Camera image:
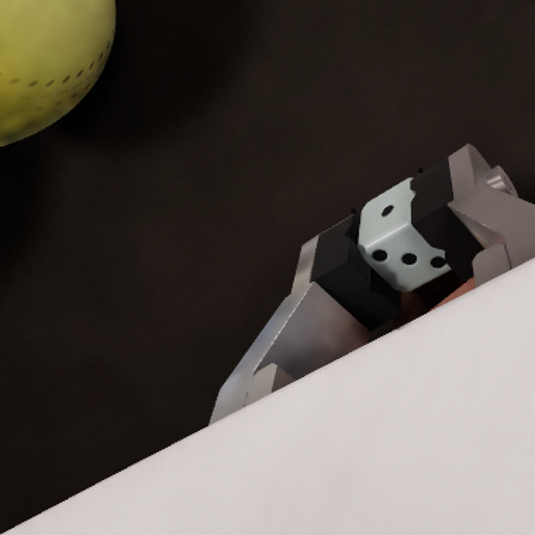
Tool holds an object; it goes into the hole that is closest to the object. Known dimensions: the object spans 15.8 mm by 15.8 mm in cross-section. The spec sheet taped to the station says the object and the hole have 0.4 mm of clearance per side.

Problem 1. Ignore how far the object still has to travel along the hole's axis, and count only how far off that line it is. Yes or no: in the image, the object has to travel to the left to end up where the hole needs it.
Yes

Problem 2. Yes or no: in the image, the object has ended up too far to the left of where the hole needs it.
No

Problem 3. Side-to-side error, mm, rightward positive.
3 mm

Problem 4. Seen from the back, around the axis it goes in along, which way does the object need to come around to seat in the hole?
Counterclockwise

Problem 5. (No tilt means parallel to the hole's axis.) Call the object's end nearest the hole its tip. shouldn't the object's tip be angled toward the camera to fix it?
yes

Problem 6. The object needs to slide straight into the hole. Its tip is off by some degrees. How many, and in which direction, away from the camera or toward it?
17.2 degrees, away from the camera.

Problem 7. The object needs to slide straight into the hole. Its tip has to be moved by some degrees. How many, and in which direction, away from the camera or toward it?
17.2 degrees, toward the camera.
